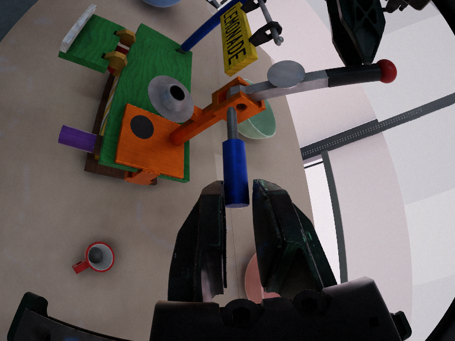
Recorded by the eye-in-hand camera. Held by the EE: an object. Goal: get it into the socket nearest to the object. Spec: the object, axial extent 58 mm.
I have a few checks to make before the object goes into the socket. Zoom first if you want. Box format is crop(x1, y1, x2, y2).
crop(190, 50, 290, 150)
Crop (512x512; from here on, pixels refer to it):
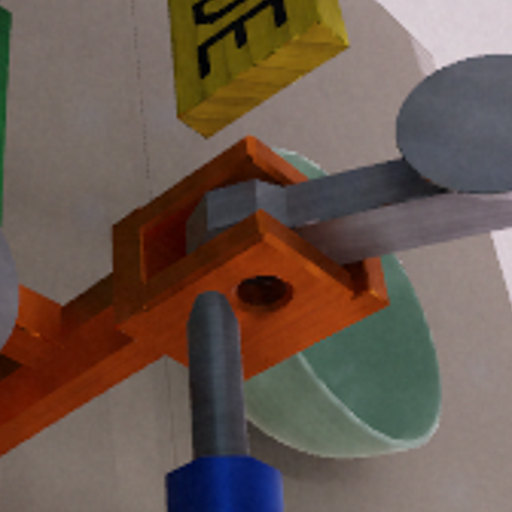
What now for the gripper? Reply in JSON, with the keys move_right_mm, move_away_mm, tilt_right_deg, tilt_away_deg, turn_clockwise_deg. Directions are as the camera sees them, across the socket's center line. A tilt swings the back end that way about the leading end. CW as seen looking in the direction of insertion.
{"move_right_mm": 6.3, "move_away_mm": 9.3, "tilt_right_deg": 1, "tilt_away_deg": 0, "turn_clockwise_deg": 0}
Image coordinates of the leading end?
[210, 298]
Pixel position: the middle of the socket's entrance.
[262, 294]
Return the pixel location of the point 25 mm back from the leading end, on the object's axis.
[222, 486]
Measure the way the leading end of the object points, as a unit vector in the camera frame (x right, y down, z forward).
[-0.04, -0.94, 0.34]
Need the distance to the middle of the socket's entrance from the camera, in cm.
13.8 cm
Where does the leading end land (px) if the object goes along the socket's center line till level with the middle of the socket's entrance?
[206, 254]
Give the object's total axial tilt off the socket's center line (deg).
1.0°
